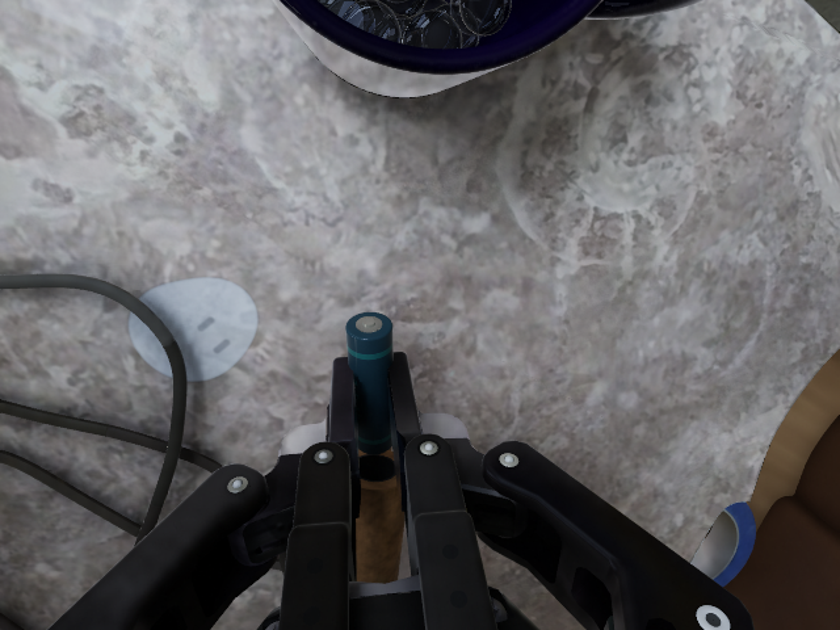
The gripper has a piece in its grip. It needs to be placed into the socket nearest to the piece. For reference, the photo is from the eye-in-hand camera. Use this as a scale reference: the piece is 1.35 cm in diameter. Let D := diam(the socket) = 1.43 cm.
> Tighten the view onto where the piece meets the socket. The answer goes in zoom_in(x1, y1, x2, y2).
zoom_in(260, 280, 510, 530)
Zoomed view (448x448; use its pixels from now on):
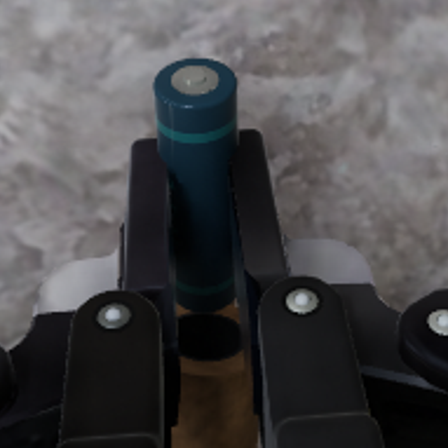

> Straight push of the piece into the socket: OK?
Not yet. Tilt the piece's back end 6 degrees right and 18 degrees away from the camera, pivoting on its leading end. Move the piece 0.7 mm right and 4.0 mm towards the camera. Then push it straight in.
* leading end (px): [205, 287]
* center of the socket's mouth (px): [204, 335]
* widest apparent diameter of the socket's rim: 76 px
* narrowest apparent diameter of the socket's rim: 45 px
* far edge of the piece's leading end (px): [207, 260]
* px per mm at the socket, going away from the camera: 3.1
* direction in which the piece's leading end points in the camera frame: [-0.02, 0.81, 0.58]
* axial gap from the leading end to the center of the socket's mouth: 7.9 mm
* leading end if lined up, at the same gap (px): [208, 299]
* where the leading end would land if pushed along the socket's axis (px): [202, 323]
